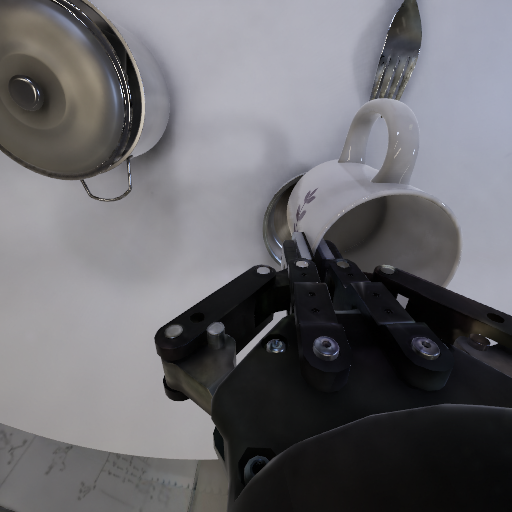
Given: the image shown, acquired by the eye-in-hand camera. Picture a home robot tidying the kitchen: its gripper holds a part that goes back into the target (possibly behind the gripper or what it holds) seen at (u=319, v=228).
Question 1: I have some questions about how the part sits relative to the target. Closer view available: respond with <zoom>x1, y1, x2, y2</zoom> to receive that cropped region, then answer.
<zoom>220, 100, 480, 360</zoom>
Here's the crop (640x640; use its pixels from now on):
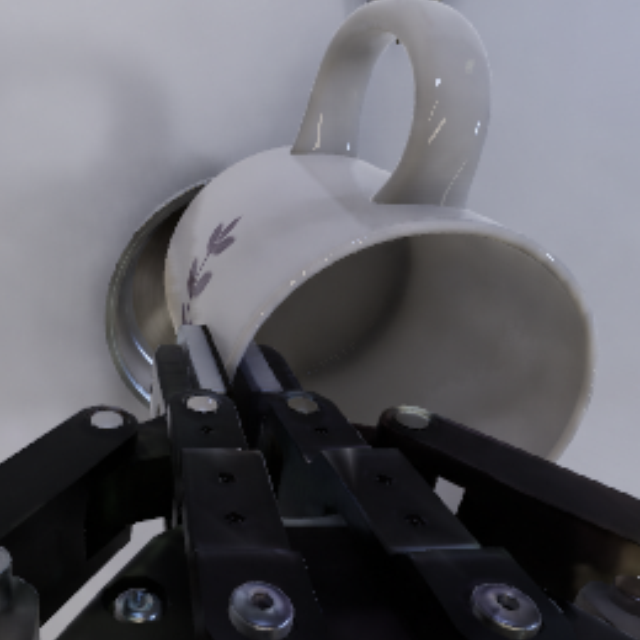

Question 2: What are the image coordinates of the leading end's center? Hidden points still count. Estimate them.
(284, 271)

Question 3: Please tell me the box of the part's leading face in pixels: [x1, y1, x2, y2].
[164, 145, 407, 379]

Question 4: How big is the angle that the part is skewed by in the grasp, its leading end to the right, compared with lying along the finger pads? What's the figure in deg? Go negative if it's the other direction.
0

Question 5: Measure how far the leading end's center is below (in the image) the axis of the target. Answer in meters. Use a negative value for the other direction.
-0.0163

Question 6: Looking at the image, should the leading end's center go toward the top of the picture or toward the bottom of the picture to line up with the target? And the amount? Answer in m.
down, 0.0163 m

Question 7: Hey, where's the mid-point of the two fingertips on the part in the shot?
(205, 361)

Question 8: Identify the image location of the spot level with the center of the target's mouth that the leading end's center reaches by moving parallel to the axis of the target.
(284, 271)

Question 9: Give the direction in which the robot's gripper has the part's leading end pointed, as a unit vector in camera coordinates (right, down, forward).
[-0.01, -0.45, 0.89]

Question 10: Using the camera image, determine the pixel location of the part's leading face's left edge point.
(164, 272)

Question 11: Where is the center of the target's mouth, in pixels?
(245, 316)

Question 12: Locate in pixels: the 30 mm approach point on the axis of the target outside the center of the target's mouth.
(266, 352)

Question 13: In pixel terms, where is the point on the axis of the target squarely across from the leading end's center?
(245, 317)

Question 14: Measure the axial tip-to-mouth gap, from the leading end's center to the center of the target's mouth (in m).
0.0005 m
